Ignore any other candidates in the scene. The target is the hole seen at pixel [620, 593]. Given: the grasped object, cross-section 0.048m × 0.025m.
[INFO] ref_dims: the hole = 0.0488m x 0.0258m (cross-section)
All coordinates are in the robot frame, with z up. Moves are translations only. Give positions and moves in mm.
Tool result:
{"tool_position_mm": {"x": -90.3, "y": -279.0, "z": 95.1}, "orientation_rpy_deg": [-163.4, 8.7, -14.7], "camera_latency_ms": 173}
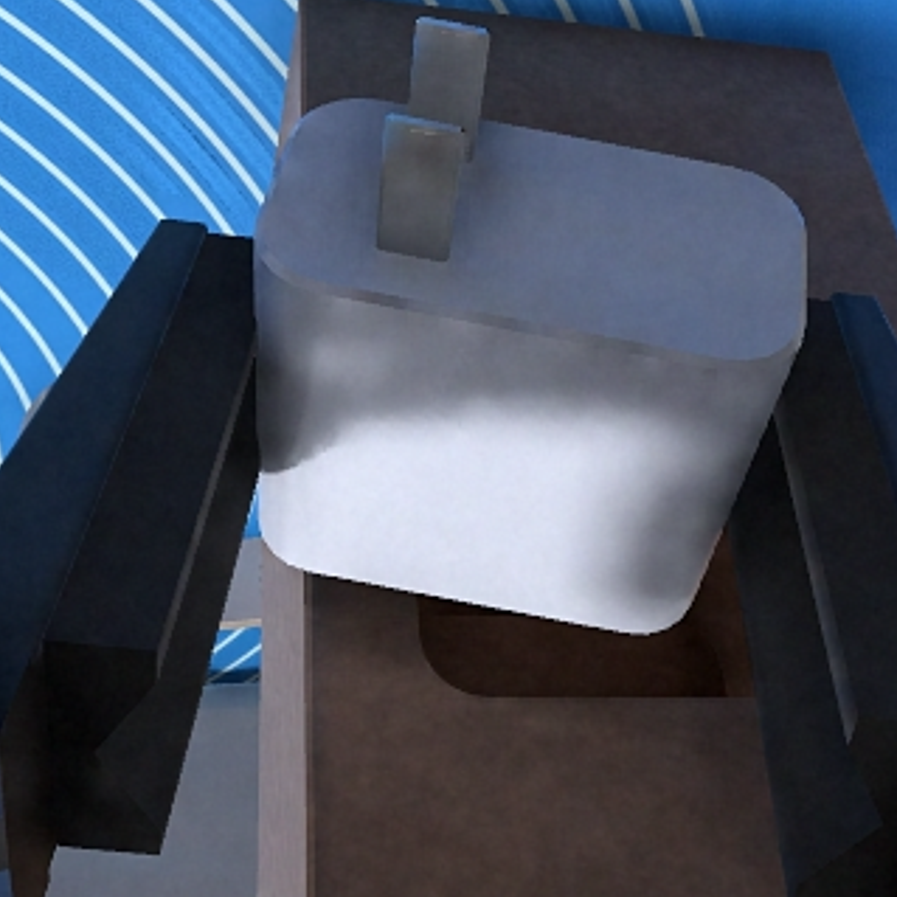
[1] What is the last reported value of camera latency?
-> 173 ms
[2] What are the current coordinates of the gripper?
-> {"x": -90.3, "y": -279.0, "z": 95.1}
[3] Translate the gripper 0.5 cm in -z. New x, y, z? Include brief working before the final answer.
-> Now at {"x": -90.3, "y": -279.0, "z": 95.1}
Move by {"x": 0.0, "y": 0.0, "z": -5.0}
x: -90.3 + 0.0 = -90.3
y: -279.0 + 0.0 = -279.0
z: 95.1 - 5.0 = 90.1
Final answer: {"x": -90.3, "y": -279.0, "z": 90.1}
